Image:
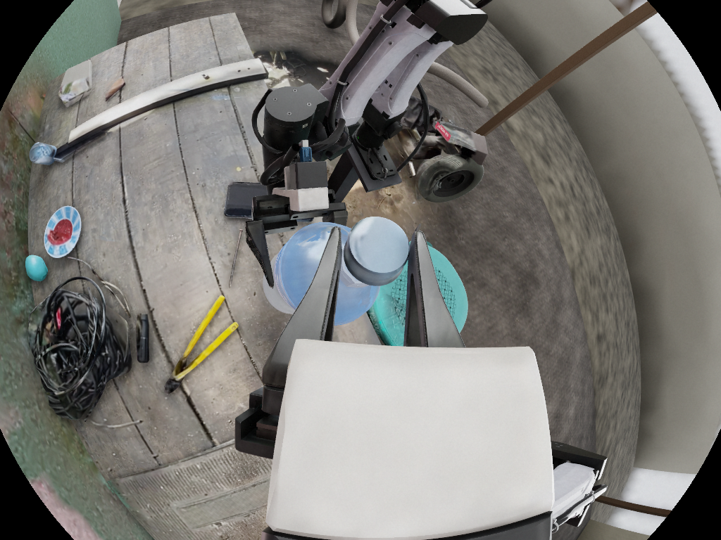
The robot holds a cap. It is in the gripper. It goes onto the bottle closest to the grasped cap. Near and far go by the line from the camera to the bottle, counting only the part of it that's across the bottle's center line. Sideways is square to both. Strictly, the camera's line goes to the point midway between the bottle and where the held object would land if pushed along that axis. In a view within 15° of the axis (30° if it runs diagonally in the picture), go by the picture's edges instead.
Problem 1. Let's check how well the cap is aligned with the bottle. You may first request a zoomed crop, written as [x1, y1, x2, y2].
[310, 200, 410, 300]
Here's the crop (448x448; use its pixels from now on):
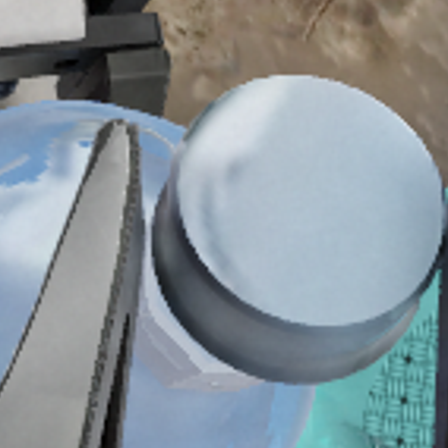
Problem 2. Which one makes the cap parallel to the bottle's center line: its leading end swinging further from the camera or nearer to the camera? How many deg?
nearer, 8.6°
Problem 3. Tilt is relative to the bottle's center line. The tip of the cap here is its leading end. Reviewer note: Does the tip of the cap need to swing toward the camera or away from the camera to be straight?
The tip needs to swing 8.6° toward the camera.
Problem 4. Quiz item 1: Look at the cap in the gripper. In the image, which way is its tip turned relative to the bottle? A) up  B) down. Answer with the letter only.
B
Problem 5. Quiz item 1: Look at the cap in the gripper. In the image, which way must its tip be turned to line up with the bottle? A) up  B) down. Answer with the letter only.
A
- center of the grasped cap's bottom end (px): (288, 252)
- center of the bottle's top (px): (245, 275)
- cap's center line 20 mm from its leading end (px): (323, 195)
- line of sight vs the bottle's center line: 24.9°
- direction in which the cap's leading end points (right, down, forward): [-0.14, 0.26, 0.96]
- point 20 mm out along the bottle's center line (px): (307, 239)
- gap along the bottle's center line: 13.5 mm
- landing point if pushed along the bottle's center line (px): (248, 275)
